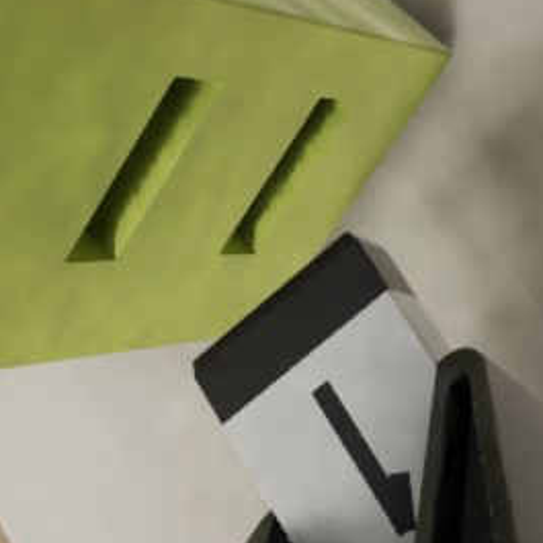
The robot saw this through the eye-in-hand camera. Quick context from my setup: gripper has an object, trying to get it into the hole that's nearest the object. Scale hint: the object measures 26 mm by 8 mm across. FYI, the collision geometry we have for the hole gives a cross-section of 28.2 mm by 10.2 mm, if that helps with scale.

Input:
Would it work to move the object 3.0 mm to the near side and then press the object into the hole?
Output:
No. That move goes the wrong way. Swing the object's back end 13° toward the top of the picture, pivoting on its leading end. Roll it 9° counterclockwise, as seen from its back end. Shift the object 3.0 mm to the far side. Then push it straight in.

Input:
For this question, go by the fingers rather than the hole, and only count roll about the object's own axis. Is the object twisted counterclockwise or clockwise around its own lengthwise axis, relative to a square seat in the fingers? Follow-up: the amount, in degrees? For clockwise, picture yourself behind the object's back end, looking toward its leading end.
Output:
7° clockwise
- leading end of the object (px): [281, 300]
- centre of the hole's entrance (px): [143, 173]
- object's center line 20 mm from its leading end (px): [367, 439]
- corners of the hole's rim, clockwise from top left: [175, 76], [224, 83], [115, 260], [64, 263]
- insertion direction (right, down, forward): [-0.70, -0.68, 0.24]
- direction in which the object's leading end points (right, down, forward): [-0.52, -0.82, 0.26]
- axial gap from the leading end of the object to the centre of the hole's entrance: 25.9 mm
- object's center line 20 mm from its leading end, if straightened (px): [399, 415]
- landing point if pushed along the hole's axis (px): [137, 162]
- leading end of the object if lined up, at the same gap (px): [284, 310]
